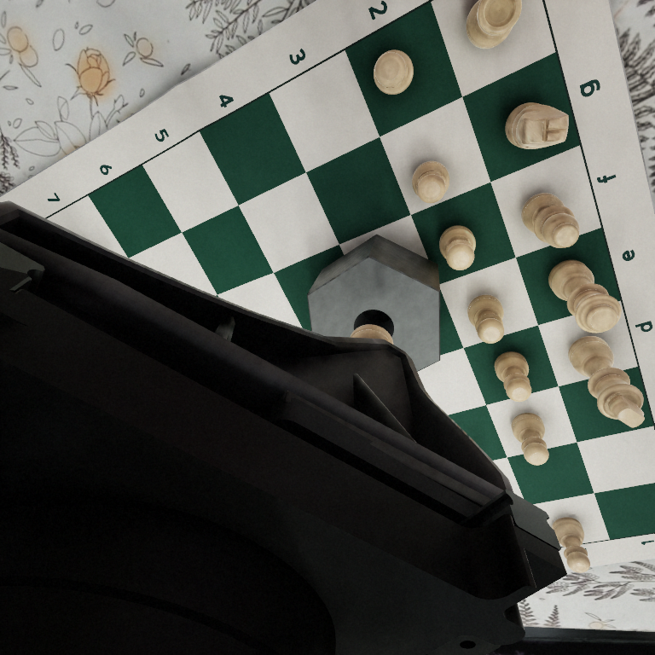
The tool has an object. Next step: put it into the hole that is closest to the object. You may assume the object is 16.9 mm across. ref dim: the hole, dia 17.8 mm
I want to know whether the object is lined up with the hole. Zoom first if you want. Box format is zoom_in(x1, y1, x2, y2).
zoom_in(320, 250, 450, 380)
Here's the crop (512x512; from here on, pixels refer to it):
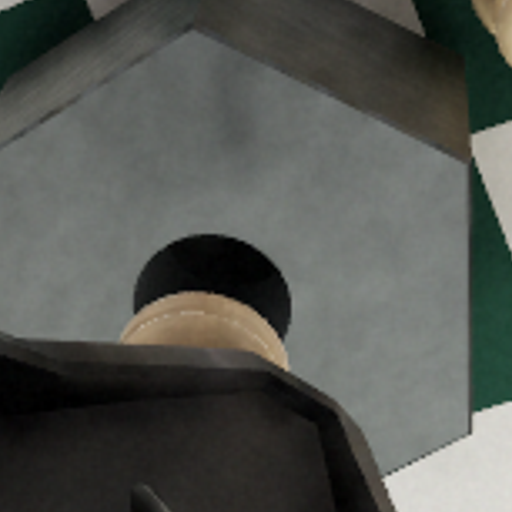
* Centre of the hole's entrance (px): (211, 307)
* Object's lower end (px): (200, 369)
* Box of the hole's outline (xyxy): [133, 234, 290, 377]
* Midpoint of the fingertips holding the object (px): (136, 423)
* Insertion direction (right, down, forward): [0.18, -0.42, 0.89]
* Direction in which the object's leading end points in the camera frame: [0.19, -0.44, 0.88]
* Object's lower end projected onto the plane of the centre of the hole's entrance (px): (228, 247)
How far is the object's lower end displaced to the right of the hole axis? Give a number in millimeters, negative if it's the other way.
0.3
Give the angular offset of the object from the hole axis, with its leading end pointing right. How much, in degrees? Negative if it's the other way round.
0
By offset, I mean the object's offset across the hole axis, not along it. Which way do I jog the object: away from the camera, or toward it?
away
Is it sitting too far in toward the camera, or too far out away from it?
Too far in toward the camera
